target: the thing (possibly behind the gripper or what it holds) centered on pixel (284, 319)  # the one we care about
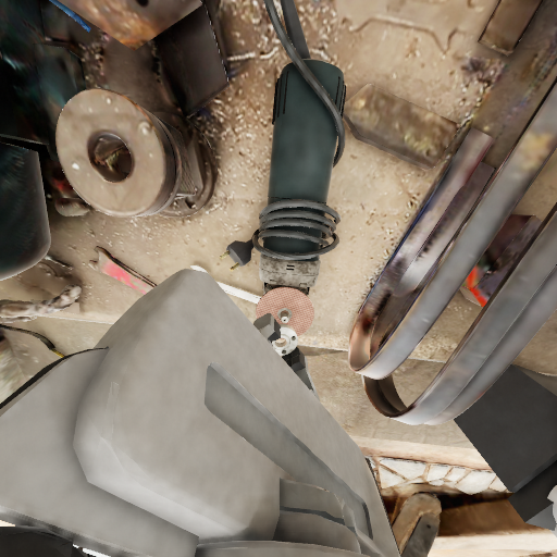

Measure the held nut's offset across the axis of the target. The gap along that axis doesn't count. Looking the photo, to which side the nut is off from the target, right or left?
Left
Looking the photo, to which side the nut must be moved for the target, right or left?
Right
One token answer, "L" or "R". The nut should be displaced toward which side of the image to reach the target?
R
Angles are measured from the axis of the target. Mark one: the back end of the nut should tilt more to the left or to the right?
left
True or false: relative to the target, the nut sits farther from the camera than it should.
False
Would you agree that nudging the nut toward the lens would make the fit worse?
Yes
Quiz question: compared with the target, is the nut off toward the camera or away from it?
Toward it
